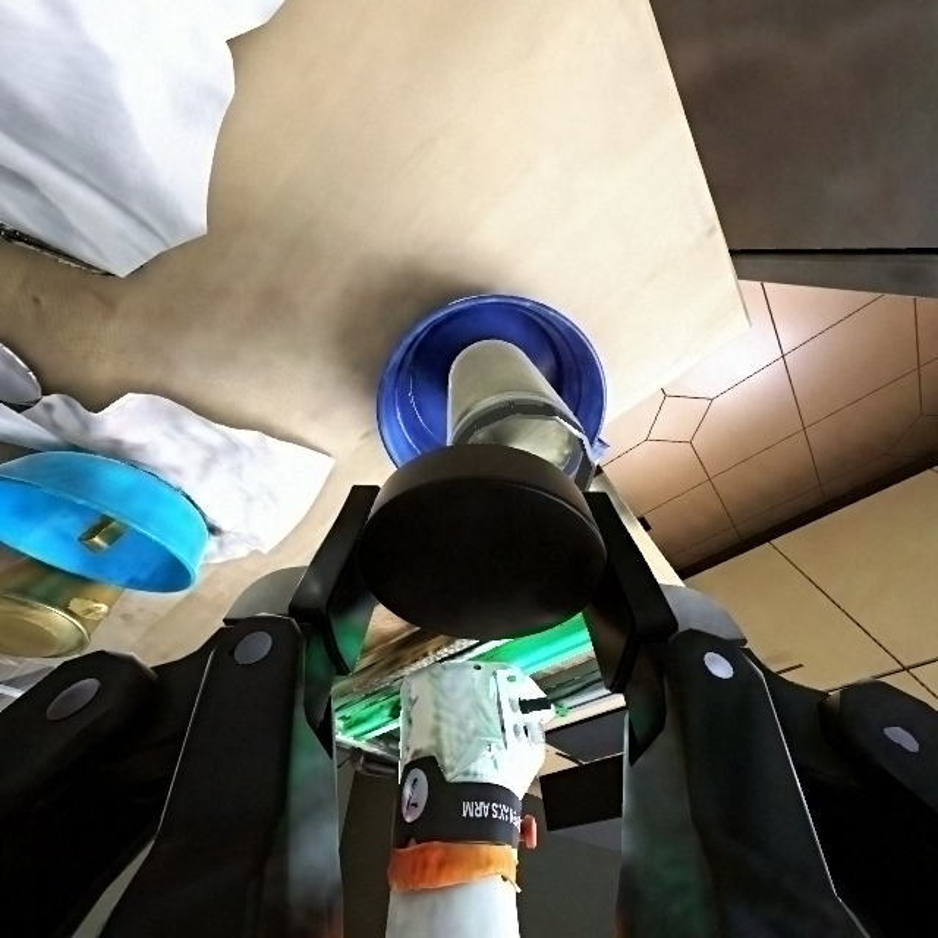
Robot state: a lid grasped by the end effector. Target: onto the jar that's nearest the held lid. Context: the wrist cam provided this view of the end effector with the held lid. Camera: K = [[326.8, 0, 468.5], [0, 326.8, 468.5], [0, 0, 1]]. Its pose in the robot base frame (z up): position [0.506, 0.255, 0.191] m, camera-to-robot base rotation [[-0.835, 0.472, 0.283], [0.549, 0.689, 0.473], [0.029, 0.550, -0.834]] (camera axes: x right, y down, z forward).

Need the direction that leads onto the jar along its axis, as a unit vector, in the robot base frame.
[0.00, 0.00, -1.00]
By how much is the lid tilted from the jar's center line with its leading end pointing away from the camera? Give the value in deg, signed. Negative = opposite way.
1
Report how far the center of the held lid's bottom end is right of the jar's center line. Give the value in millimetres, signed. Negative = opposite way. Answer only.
-14.1
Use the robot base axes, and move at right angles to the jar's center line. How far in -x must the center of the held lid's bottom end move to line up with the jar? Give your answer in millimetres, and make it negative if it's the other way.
10.9
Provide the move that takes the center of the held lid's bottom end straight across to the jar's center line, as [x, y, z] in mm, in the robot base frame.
[-10.9, 10.7, 0.0]
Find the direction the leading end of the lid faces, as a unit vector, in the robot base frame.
[-0.04, 0.03, -1.00]
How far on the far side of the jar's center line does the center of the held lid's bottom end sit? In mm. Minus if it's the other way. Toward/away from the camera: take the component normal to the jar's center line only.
-5.9
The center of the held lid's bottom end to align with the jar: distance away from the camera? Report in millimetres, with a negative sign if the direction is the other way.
5.9
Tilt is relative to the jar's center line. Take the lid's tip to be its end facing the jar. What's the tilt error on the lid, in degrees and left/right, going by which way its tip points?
3° right
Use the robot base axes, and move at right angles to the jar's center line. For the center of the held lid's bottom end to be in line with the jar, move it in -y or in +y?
+y
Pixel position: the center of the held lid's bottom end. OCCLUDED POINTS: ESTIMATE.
(480, 533)
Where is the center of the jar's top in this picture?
(522, 480)
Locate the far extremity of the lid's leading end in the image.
(496, 599)
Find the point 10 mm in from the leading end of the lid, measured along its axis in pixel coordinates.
(480, 566)
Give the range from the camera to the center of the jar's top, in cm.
10.5 cm
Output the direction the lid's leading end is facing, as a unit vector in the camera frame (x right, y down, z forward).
[0.02, -0.55, 0.84]
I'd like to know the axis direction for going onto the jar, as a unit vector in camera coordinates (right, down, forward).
[-0.03, -0.55, 0.83]
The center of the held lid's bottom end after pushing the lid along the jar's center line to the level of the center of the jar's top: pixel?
(475, 473)
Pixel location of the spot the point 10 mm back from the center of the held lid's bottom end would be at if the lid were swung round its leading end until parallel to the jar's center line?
(482, 566)
